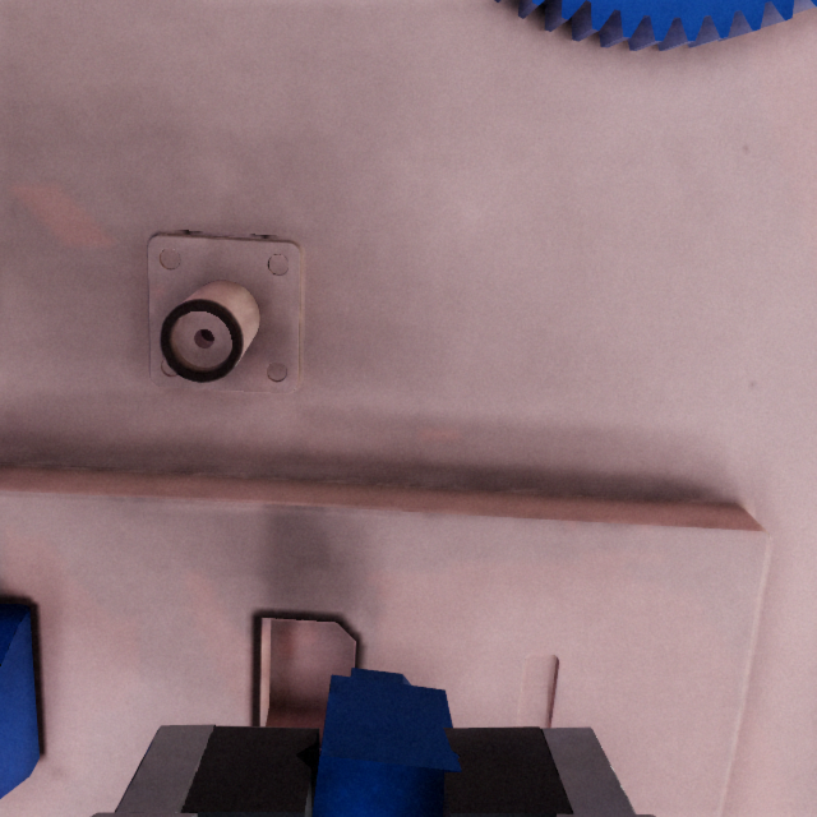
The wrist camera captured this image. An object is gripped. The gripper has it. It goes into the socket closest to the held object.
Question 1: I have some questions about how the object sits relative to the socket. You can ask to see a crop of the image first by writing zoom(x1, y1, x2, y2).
zoom(190, 447, 560, 817)
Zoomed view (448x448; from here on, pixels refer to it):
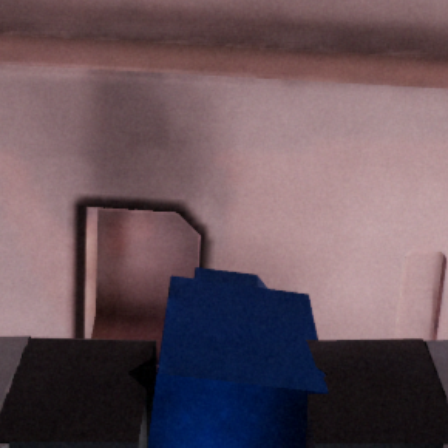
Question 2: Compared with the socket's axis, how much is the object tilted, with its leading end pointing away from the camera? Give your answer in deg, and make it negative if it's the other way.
10
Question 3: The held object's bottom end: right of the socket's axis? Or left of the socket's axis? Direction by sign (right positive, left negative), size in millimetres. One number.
8.6
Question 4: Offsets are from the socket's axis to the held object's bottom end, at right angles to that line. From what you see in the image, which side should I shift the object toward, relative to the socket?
The left
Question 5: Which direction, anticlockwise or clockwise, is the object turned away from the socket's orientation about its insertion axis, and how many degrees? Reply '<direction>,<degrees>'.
clockwise,4
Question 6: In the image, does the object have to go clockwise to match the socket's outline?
No.
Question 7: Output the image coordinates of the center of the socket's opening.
(140, 299)
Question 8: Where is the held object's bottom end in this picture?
(225, 357)
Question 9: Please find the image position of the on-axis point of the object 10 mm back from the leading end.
(224, 413)
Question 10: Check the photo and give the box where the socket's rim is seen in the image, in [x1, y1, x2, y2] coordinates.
[82, 209, 199, 384]
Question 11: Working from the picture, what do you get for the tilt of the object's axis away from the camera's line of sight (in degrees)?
26
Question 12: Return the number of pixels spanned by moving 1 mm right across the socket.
10.0
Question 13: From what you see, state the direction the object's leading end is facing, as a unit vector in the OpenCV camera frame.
[-0.03, -0.10, 0.99]
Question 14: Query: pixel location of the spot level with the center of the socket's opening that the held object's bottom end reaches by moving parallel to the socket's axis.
(226, 300)
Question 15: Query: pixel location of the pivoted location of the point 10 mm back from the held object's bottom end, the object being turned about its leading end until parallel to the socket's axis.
(224, 432)
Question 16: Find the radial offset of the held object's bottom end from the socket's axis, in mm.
8.7
